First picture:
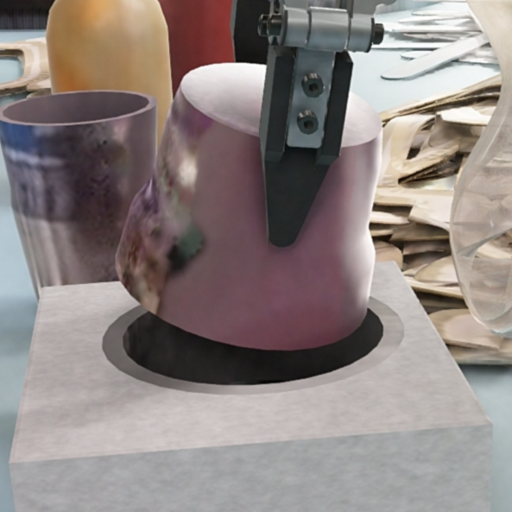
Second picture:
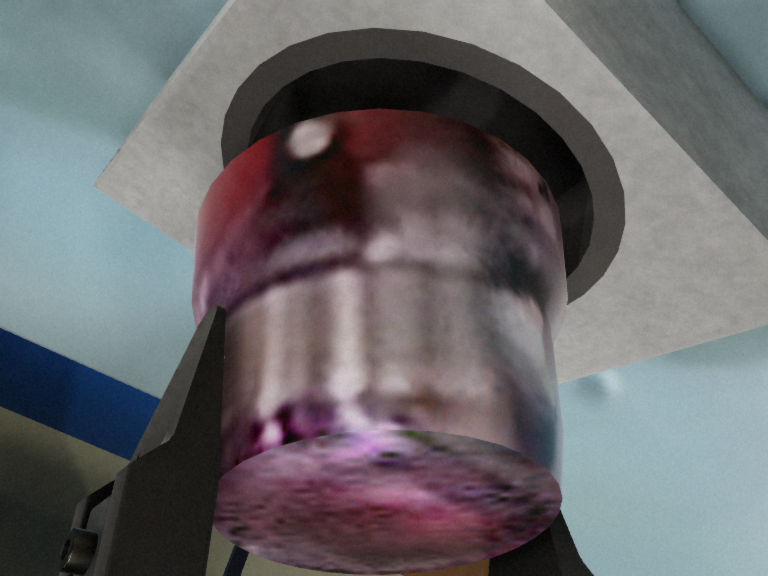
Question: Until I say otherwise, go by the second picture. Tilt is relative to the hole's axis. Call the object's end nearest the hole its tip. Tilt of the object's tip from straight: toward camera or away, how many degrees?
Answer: Away, 7°
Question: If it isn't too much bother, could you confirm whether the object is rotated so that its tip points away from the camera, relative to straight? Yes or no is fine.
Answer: Yes
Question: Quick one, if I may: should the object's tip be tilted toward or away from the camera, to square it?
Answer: Toward
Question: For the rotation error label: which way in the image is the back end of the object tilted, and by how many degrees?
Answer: Right, 15°
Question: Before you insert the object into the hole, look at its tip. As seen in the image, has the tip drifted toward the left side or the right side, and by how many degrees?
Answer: The left side, 15 degrees
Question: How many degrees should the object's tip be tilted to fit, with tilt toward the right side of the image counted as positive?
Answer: 15°
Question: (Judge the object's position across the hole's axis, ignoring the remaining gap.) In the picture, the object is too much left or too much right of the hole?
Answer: Too much left
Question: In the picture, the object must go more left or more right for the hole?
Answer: More right
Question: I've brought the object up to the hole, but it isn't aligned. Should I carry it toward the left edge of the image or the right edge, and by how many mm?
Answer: The right edge, 4 mm
